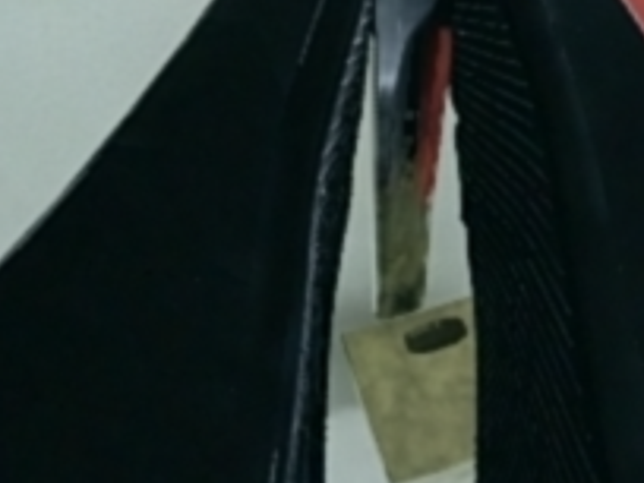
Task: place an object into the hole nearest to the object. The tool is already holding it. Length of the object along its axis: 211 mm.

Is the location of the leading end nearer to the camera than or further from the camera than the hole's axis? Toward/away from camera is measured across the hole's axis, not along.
further
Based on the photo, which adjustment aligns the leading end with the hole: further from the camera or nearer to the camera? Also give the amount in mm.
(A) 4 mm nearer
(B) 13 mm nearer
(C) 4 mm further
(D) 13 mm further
A
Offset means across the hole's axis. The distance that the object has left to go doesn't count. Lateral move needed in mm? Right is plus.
8 mm
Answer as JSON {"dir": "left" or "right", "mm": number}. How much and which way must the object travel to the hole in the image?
{"dir": "right", "mm": 8}
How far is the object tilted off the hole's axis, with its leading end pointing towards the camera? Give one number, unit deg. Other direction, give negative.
-7
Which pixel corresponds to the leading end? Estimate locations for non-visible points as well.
x=399, y=310
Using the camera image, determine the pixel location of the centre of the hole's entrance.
x=435, y=335
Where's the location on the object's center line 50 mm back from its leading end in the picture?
x=404, y=214
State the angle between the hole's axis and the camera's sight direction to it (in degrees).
23 degrees
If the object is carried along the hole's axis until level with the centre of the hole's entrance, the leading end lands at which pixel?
x=399, y=319
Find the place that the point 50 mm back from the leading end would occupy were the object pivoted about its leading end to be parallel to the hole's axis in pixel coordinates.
x=388, y=181
